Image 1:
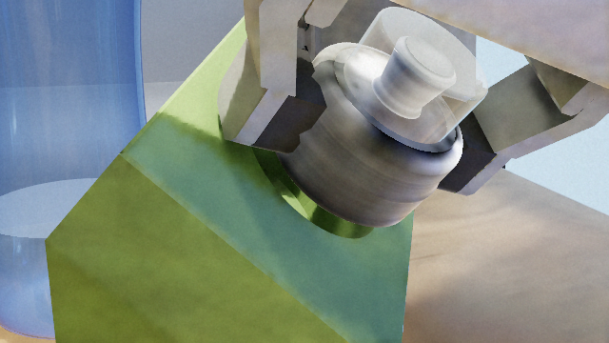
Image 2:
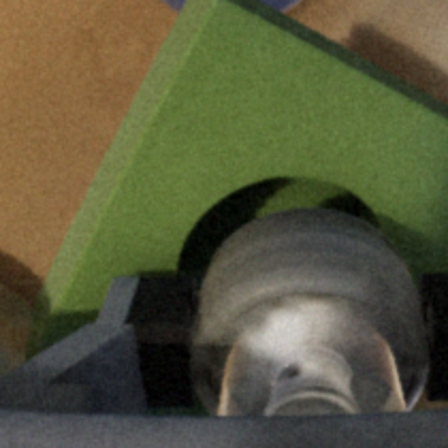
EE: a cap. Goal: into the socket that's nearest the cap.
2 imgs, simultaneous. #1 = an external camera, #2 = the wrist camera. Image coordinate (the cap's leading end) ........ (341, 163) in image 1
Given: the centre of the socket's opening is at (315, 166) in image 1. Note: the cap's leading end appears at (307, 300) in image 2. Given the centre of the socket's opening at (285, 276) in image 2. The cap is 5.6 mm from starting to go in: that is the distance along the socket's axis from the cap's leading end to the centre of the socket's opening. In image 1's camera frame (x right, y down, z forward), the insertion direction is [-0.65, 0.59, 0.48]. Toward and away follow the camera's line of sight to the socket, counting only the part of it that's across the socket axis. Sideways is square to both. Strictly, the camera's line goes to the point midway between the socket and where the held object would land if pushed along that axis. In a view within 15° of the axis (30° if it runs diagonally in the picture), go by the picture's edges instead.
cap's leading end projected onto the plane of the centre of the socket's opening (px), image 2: (301, 284)
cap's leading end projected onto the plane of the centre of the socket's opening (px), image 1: (326, 177)
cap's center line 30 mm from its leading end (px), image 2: (311, 403)
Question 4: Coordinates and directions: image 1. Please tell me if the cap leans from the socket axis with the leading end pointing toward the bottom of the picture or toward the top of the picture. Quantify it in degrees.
down, 8°
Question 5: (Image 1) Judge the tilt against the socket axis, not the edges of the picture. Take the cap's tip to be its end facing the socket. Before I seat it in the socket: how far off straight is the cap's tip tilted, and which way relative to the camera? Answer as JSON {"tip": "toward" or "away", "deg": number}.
{"tip": "away", "deg": 8}
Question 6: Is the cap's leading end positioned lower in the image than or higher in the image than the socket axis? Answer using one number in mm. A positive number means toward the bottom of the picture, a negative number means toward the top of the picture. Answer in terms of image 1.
3.8
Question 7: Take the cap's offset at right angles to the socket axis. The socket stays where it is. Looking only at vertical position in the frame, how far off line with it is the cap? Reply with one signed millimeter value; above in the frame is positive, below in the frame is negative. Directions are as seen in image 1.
-3.8 mm
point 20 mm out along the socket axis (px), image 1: (371, 115)
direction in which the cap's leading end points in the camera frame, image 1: [-0.49, 0.64, 0.59]
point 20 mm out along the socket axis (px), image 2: (307, 336)
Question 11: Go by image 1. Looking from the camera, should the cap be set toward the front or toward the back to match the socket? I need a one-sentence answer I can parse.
It should be set toward the front.
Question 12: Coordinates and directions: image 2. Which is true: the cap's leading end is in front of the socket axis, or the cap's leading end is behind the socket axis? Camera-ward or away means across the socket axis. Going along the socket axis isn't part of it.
behind
